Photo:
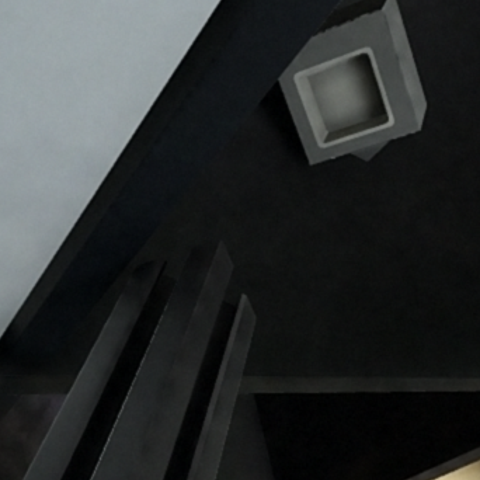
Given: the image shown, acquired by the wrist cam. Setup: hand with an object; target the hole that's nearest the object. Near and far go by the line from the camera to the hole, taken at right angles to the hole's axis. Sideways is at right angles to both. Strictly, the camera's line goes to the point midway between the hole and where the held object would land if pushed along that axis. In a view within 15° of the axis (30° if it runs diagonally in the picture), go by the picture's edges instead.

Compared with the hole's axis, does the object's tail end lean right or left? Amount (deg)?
5° right
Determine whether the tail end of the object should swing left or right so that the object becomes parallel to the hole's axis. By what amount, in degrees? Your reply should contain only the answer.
5° left
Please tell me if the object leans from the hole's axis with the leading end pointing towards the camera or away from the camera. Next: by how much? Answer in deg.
5° away
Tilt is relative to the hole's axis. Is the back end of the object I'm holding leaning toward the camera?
Yes.
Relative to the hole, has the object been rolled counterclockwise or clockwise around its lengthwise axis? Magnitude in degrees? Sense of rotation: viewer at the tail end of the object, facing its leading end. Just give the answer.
1° clockwise
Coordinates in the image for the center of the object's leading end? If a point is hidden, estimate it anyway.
(196, 294)
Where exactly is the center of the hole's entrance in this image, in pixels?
(343, 99)
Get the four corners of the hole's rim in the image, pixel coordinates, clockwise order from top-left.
(297, 77), (367, 51), (390, 122), (322, 144)
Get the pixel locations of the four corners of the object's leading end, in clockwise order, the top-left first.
(133, 266), (221, 238), (258, 321), (172, 345)
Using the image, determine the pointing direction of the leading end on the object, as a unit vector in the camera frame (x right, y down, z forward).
[0.19, -0.58, 0.79]
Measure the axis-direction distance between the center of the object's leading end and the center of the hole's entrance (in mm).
163
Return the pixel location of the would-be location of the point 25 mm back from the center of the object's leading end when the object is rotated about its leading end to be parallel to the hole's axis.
(165, 348)
